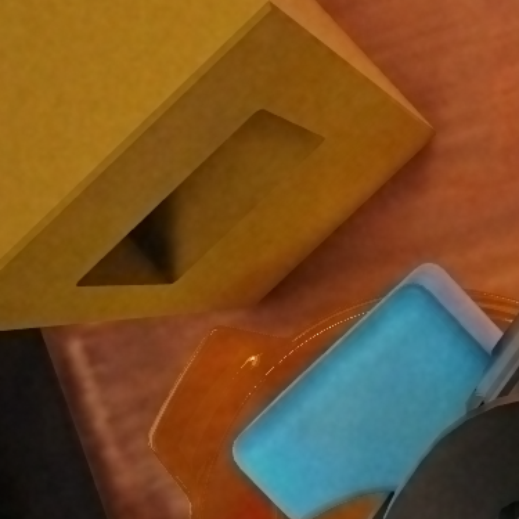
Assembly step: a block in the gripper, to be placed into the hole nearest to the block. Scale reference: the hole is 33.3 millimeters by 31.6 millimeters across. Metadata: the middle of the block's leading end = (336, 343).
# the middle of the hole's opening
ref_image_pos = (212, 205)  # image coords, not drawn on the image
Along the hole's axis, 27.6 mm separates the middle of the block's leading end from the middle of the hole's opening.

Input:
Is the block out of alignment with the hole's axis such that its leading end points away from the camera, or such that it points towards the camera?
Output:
towards

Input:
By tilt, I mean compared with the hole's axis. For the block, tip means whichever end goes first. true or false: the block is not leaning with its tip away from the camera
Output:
true

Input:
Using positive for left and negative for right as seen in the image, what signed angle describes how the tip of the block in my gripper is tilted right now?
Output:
2°

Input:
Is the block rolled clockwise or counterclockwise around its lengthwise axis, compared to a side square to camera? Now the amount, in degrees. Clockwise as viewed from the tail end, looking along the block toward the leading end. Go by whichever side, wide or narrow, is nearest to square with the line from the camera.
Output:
13 degrees counterclockwise

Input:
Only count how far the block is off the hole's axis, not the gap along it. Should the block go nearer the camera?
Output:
No

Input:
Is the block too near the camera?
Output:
Yes
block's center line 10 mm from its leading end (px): (388, 398)
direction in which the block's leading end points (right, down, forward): [-0.68, -0.73, -0.08]
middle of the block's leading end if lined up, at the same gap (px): (342, 349)
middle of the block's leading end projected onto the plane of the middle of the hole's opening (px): (197, 190)
